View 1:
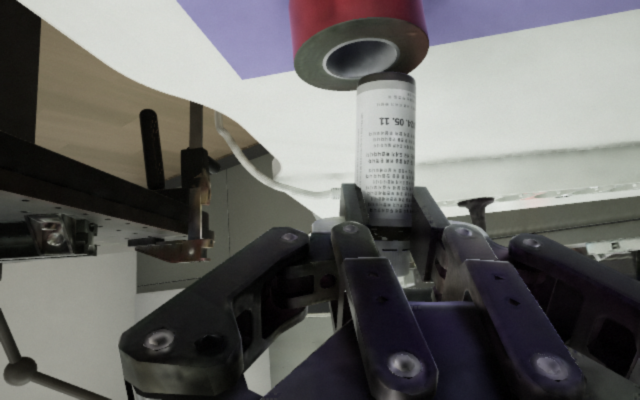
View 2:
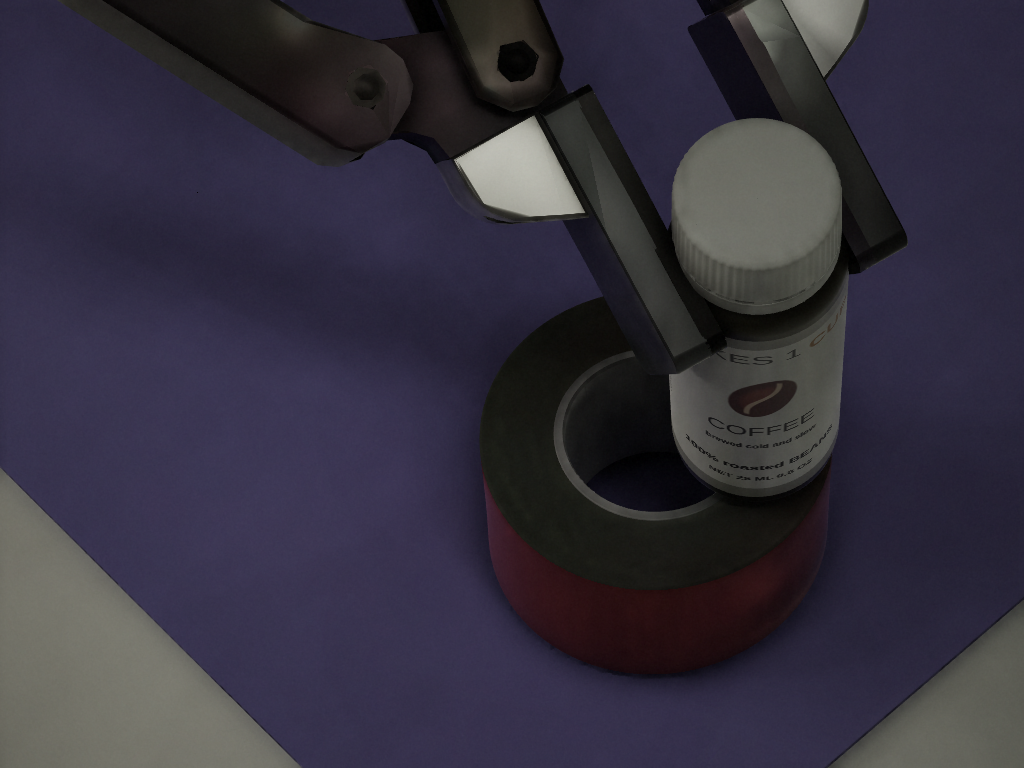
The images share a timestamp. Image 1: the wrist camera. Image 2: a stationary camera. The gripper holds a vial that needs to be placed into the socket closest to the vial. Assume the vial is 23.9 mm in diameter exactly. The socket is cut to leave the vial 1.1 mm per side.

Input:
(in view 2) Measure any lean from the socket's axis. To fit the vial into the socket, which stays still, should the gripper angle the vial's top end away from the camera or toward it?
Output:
Angle the top end 11 degrees away from the camera.

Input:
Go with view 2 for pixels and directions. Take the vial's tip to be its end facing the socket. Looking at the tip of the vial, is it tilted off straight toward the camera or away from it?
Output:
Away

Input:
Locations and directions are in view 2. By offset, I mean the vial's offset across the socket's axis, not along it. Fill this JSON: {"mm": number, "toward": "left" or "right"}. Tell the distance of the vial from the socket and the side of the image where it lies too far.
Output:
{"mm": 14.3, "toward": "right"}

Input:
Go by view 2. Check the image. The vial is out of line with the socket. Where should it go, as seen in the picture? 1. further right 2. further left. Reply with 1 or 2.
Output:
2

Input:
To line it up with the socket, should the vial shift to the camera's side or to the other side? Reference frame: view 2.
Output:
the other side

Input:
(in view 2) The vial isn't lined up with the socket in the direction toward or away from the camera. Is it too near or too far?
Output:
Too near

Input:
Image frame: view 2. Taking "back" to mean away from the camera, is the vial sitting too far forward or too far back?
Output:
too far forward
